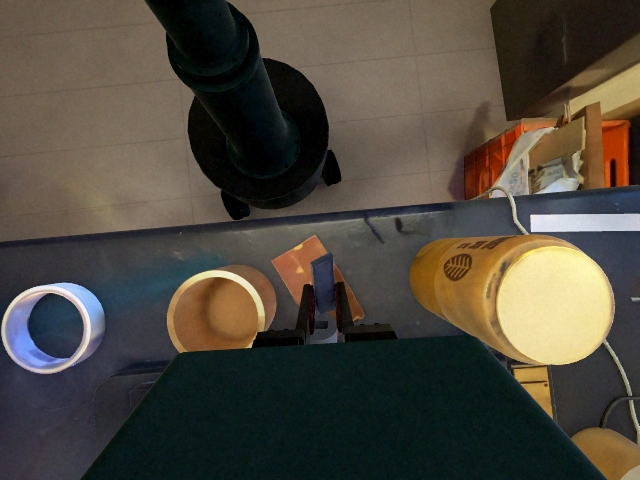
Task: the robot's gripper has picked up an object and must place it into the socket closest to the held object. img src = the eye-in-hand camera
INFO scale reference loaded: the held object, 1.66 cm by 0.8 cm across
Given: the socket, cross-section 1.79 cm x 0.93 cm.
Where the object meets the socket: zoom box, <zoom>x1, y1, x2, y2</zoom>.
<zoom>290, 240, 410, 360</zoom>
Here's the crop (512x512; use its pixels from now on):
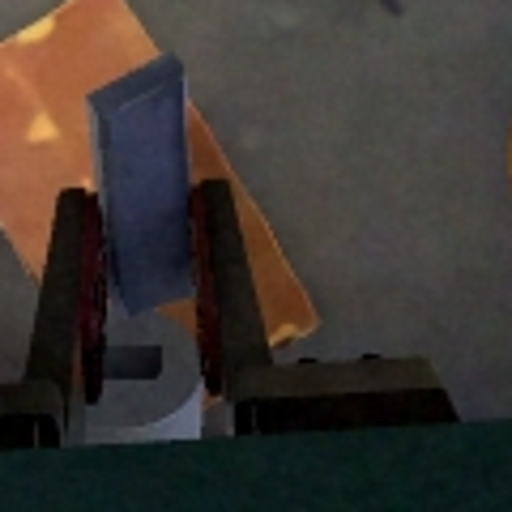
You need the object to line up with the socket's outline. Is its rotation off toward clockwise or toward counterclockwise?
It's off toward counterclockwise.
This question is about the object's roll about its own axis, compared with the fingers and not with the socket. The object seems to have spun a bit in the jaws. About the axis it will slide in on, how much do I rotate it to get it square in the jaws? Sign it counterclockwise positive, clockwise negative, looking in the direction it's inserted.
-19°
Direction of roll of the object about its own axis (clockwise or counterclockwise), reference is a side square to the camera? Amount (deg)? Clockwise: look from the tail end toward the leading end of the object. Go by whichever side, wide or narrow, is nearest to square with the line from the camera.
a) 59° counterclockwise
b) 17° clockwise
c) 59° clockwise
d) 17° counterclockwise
d
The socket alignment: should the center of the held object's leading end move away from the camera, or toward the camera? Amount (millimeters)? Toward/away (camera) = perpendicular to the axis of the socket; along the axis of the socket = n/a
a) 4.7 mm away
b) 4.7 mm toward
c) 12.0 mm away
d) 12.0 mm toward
a
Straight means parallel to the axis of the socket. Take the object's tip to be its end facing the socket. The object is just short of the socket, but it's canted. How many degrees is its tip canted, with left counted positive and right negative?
-5°
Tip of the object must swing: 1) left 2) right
1
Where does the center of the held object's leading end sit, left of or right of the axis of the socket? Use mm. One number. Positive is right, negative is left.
7.0
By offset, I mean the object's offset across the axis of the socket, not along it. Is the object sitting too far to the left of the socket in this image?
No
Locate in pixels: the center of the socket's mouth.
(119, 362)
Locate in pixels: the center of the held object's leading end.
(154, 299)
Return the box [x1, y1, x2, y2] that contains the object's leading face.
[108, 275, 201, 325]
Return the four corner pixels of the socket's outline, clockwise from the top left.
(77, 345), (161, 346), (162, 379), (75, 379)
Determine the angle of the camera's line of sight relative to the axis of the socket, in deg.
45°
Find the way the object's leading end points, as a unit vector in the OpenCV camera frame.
[0.08, 0.89, 0.45]
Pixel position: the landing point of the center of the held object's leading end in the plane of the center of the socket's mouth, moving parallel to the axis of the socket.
(153, 379)
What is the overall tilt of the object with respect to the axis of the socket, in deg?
5°
